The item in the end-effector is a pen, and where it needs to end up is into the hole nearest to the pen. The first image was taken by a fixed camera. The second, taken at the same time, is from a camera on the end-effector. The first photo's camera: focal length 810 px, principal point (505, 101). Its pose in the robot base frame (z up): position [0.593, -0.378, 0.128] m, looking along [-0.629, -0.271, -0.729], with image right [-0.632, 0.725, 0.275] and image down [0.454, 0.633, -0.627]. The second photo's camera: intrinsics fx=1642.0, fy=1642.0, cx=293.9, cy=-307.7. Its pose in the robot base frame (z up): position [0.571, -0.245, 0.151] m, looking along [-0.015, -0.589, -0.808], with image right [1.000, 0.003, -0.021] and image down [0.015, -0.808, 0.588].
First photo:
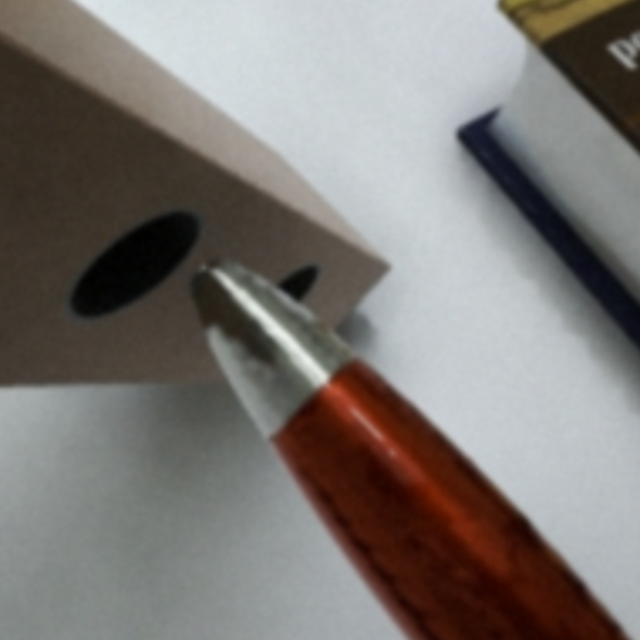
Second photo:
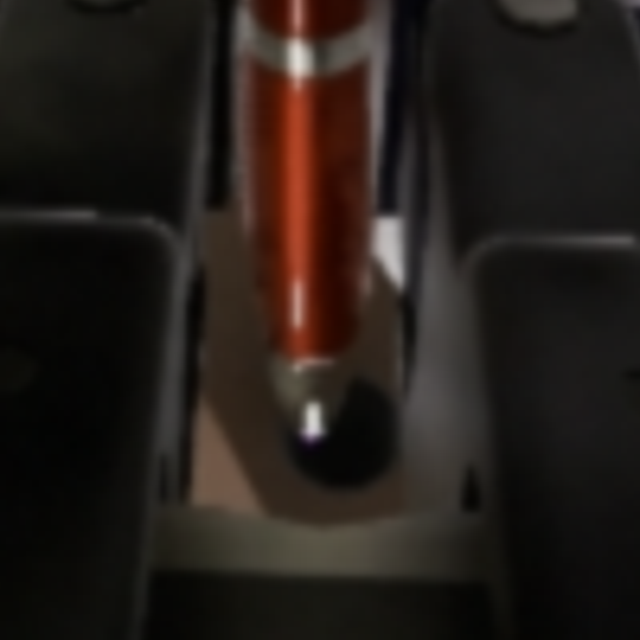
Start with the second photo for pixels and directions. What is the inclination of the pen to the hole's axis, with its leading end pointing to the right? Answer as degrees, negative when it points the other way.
1
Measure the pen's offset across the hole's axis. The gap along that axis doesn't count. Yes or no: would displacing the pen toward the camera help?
No
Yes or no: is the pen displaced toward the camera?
Yes
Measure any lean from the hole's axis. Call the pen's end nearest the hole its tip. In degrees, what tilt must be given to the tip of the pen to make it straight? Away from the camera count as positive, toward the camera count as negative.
+7°
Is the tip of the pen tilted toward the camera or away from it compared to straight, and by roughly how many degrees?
Toward the camera, 7°
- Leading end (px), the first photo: (205, 270)
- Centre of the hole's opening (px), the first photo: (138, 264)
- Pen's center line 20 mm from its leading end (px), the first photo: (354, 440)
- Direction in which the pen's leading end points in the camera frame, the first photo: [-0.70, -0.69, 0.17]
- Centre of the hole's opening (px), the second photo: (342, 430)
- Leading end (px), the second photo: (311, 422)
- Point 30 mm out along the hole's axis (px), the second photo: (348, 261)
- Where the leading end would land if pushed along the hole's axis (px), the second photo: (310, 448)
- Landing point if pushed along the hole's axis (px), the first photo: (171, 232)
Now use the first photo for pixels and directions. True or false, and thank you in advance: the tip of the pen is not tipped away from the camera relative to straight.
True
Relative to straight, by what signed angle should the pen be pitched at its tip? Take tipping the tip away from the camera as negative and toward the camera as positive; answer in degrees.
-7°
